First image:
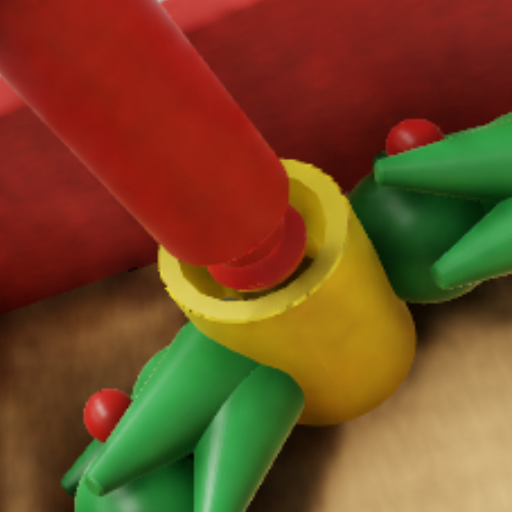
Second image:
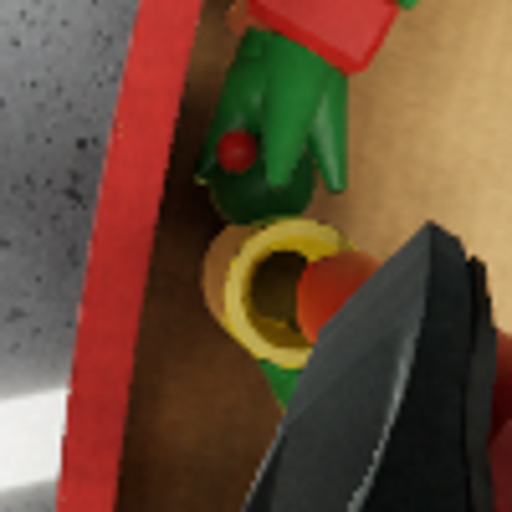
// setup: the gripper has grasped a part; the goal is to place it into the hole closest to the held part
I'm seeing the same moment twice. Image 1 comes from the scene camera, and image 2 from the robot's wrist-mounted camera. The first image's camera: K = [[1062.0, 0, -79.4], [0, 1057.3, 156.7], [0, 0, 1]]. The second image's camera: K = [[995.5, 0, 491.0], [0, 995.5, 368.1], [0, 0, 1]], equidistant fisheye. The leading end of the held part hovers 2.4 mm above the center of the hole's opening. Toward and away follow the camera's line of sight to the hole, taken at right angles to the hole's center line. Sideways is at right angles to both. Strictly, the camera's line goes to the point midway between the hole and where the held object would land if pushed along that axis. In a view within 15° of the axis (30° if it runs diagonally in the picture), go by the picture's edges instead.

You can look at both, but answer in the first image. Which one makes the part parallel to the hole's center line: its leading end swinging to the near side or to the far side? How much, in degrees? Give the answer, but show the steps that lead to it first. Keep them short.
If it were straight, the part would be seen about 39° from end-on
It's seen about 41° from end-on
Its back end leans 41 - 39 = 2° to the far side, so its leading end points to the near side
Final answer: 2 degrees to the far side
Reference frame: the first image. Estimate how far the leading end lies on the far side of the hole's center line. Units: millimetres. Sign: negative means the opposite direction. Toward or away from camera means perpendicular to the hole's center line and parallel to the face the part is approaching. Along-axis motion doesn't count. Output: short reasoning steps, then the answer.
The first image: leading end at [261, 251], hole at [249, 235]
The second image: leading end at [332, 290], hole at [298, 293]
Let g be the gap along the axis, d the offset away from the first image's camera, and s the offset to the right in the first image
s ≈ 0.1 mm
In the first image it looks -2.3 mm out along the axis: 0.65 g + 0.76 d = -2.3
In the second image it looks 4.6 mm out along the axis: 0.25 g - 0.81 d - 0.53 s = 4.6
Solving: g = 2.3 mm, d = -5.0 mm
Final answer: -5.0
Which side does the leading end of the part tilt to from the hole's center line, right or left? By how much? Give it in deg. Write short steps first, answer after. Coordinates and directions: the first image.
Leading end at [261, 251]
30 mm back along its center line: [131, 99]
If it were straight, that would be at [152, 90]
The difference has a component of 22.5 px left
At about 10.07 px/mm, that's 22.5 / 10.07 = 2.2 mm
Its back end leans asin(2.2 / 30) = 4° that way, so its leading end points right
Final answer: 4 degrees right
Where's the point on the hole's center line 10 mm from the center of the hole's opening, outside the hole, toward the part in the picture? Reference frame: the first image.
[217, 188]
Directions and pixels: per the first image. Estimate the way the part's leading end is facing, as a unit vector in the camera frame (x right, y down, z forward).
[0.62, 0.57, 0.55]
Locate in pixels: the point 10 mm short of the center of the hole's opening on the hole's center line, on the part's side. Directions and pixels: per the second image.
[313, 300]
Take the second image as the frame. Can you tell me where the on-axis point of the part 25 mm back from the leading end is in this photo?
[375, 325]
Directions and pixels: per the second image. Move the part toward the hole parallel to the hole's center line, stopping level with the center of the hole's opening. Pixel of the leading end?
[328, 289]
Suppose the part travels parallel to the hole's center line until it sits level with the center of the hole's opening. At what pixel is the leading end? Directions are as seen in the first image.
[268, 262]
